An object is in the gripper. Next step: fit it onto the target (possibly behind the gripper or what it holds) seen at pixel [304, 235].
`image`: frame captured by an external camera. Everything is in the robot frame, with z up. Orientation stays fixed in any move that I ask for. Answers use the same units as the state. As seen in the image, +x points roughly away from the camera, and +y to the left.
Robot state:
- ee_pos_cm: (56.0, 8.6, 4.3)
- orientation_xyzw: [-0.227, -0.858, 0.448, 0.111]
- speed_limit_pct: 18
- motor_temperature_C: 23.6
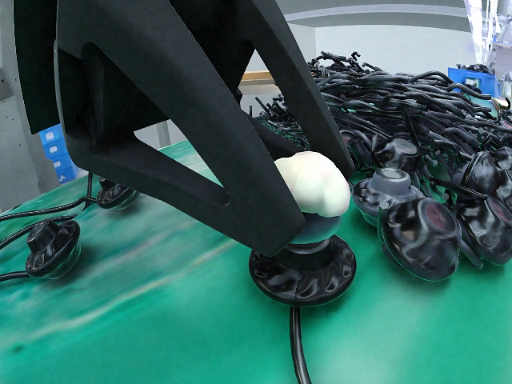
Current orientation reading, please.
[-0.227, -0.858, 0.448, 0.111]

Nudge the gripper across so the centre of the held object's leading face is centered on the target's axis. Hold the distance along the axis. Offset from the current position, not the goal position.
(0.8, -0.2, 0.0)
